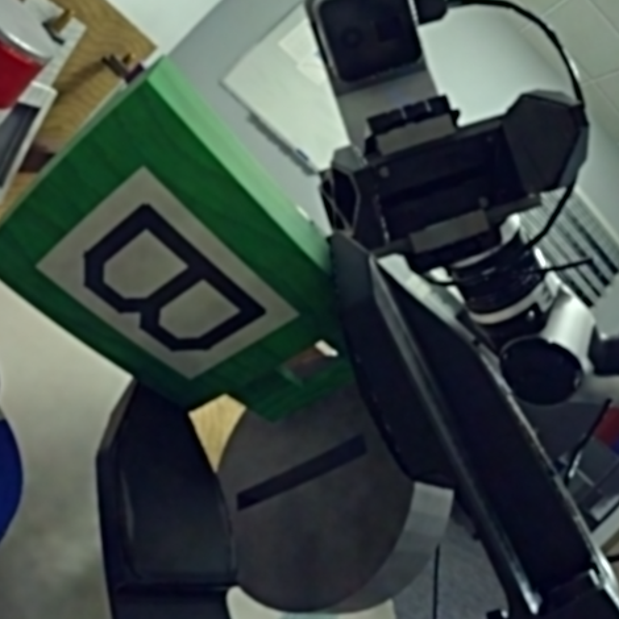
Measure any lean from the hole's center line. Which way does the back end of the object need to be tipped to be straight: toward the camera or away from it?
The back end needs to be tipped away from the camera.
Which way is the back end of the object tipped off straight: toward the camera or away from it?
The back end is tipped toward the camera.
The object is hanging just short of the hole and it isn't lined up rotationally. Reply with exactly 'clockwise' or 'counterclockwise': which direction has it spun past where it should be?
counterclockwise
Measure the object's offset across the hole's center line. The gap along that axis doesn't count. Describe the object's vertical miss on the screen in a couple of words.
Too far up
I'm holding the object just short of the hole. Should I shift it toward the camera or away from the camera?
I should shift it away from the camera.
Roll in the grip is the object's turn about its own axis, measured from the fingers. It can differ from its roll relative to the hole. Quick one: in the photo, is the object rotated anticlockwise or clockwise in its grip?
It's rotated clockwise in its grip.
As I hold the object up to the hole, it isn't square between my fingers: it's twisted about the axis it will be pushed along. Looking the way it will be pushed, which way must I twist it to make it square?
Counterclockwise
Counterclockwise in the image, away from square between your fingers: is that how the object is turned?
No
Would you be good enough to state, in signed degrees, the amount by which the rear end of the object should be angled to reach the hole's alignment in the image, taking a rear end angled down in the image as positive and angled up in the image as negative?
+4°
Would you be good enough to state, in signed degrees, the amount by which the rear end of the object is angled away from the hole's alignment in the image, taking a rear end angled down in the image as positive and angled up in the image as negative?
-4°
